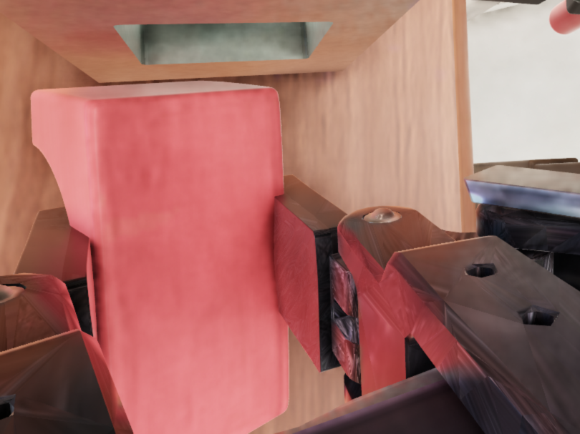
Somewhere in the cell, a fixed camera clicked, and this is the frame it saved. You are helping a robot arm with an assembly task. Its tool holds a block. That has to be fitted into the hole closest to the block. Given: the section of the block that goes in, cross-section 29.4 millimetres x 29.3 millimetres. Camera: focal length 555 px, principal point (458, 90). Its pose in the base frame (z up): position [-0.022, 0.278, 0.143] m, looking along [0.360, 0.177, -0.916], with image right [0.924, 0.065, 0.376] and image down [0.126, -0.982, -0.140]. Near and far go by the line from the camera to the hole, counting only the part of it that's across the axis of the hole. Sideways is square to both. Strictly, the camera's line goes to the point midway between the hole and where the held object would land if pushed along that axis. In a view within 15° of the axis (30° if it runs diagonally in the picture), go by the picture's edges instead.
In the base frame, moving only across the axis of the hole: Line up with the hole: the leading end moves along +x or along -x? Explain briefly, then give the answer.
Move right ≈ 12.1 mm, along [0.98, 0.19, -0.04]
Move farther from the camera ≈ 1.9 mm, along [-0.04, -0.01, -1.00]
x: 12.1 × 0.98 + 1.9 × -0.04 = 11.8 mm
Final answer: +x
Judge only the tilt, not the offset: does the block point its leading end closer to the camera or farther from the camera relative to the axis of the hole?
closer
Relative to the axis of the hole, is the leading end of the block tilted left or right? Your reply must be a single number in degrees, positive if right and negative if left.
+1
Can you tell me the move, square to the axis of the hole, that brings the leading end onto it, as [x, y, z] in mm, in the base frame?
[11.8, 2.3, -2.4]
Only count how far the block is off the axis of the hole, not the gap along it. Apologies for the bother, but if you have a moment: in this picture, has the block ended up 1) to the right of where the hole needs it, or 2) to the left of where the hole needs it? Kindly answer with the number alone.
2
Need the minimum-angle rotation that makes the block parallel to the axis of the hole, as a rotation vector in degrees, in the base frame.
[-12, -2, 1]
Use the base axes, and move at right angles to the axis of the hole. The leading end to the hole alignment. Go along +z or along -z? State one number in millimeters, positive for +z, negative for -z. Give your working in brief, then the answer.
Move right ≈ 12.1 mm, along [0.98, 0.19, -0.04]
Move farther from the camera ≈ 1.9 mm, along [-0.04, -0.01, -1.00]
z: 12.1 × -0.04 + 1.9 × -1.0 = -2.4 mm
Final answer: -2.4
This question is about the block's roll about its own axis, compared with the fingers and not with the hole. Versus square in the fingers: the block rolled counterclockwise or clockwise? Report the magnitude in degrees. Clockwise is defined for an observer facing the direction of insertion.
17° clockwise
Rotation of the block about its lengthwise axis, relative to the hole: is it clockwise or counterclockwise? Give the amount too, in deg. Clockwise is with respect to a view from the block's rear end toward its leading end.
27° clockwise
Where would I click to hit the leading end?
(156, 86)
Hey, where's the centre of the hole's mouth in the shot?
(230, 45)
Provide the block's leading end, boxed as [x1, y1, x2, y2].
[26, 78, 281, 99]
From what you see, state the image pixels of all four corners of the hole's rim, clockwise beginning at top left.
(110, 24), (334, 21), (308, 58), (142, 65)
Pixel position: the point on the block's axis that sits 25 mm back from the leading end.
(164, 230)
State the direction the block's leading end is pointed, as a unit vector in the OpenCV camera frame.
[-0.01, -1.00, -0.09]
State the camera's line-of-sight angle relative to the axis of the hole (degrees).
78
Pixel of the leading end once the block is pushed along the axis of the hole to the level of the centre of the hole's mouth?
(154, 44)
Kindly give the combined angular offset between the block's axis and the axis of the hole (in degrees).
13
